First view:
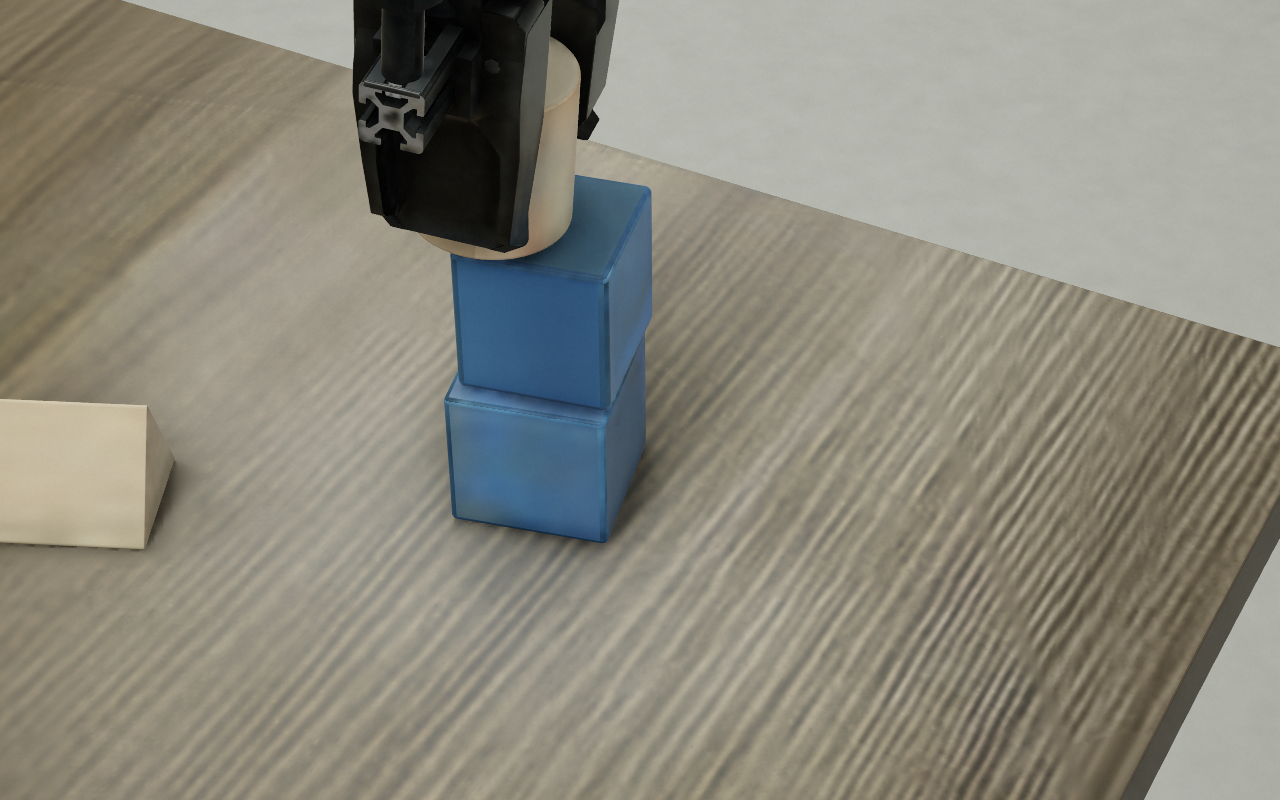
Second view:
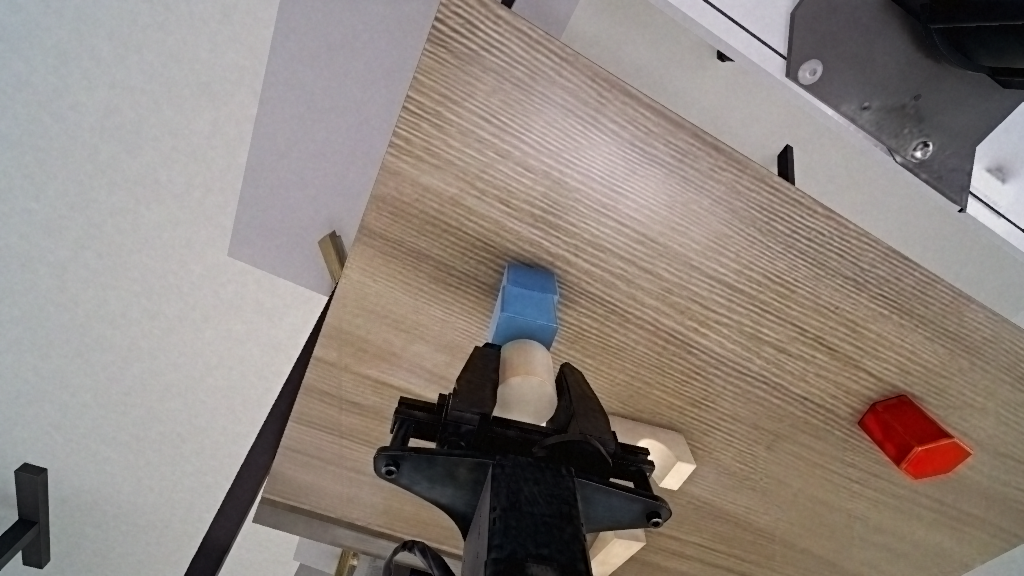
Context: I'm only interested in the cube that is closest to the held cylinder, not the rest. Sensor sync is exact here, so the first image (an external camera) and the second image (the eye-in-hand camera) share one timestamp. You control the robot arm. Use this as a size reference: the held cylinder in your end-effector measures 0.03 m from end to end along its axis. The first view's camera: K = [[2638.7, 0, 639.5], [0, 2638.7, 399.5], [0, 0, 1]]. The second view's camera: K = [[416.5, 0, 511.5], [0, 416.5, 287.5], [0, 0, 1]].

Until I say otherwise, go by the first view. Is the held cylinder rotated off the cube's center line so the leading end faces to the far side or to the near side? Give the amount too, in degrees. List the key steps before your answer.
Leading end at (489, 211)
10 mm back along its center line: (491, 164)
If it were straight, that would be at (487, 164)
The difference has a component of 0.3 px to the near side
At about 3.31 px/mm, that's 0.3 / 3.31 = 0.1 mm
Its tail end leans asin(0.1 / 10) = 1° that way, so its leading end points to the far side
Final answer: 1° to the far side
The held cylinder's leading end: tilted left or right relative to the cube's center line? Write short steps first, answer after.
Leading end at (489, 211)
10 mm back along its center line: (491, 164)
If it were straight, that would be at (487, 164)
The difference has a component of 4.3 px right
At about 5.82 px/mm, that's 4.3 / 5.82 = 0.7 mm
Its tail end leans asin(0.7 / 10) = 4° that way, so its leading end points left
Final answer: Left
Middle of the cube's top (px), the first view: (552, 218)
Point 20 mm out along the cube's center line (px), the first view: (549, 122)
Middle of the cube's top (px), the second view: (522, 343)
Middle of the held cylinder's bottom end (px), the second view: (522, 363)
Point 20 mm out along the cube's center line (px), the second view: (522, 370)
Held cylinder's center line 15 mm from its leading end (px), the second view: (523, 382)
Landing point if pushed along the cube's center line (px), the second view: (522, 361)
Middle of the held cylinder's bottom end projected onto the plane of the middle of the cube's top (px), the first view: (490, 220)
